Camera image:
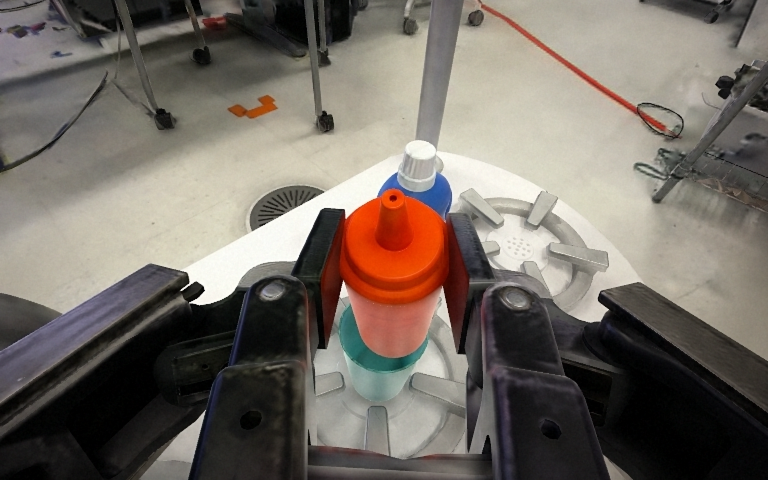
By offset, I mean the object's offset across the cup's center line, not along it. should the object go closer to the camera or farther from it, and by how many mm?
farther from the camera, 3.9 mm
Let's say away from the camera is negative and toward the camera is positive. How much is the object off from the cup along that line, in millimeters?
+3.9 mm
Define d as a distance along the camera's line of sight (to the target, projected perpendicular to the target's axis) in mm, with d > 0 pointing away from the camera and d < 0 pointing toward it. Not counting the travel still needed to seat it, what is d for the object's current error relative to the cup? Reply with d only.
-3.9
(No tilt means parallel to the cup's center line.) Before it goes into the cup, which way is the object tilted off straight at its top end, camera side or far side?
Camera side
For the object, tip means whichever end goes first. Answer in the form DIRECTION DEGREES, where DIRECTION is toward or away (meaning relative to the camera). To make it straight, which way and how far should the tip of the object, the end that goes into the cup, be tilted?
toward 13
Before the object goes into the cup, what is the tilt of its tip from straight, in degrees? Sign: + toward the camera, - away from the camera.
-13°
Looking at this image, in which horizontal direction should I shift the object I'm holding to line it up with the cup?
To the left.
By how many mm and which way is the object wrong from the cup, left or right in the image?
4.3 mm right
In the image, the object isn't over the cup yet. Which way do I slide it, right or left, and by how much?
Left, 4.3 mm
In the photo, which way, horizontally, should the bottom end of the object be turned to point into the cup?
Left
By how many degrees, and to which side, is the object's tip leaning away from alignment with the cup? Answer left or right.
2 degrees, right
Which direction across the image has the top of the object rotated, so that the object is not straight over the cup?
Left
